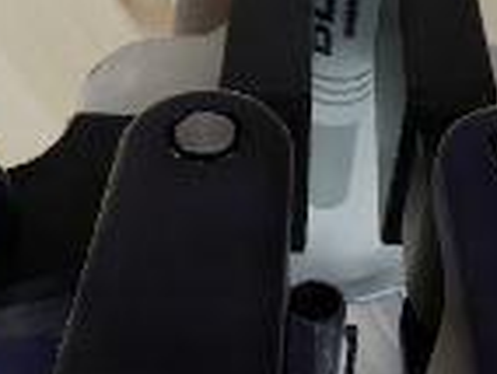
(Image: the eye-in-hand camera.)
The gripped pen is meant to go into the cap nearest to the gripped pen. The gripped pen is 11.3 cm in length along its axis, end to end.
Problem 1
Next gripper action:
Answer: Tilt the gripped pen's back end 23° away from the viewer, pivoting on its leading end. Then guide it straight in.
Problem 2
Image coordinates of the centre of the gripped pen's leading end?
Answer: [324, 187]
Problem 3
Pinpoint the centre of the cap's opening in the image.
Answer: [314, 301]
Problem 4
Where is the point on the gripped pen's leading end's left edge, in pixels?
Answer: [299, 185]
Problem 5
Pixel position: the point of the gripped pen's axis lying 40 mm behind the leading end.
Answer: [339, 28]
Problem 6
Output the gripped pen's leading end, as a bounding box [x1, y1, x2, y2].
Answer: [299, 165, 350, 209]
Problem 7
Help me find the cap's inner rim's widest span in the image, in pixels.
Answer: 53 px
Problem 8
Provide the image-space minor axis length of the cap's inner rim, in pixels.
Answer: 38 px
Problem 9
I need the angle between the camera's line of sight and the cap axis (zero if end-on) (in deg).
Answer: 46°
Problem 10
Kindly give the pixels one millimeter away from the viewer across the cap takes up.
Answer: 3.6
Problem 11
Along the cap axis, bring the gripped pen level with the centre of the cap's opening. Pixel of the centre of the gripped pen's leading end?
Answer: [315, 301]
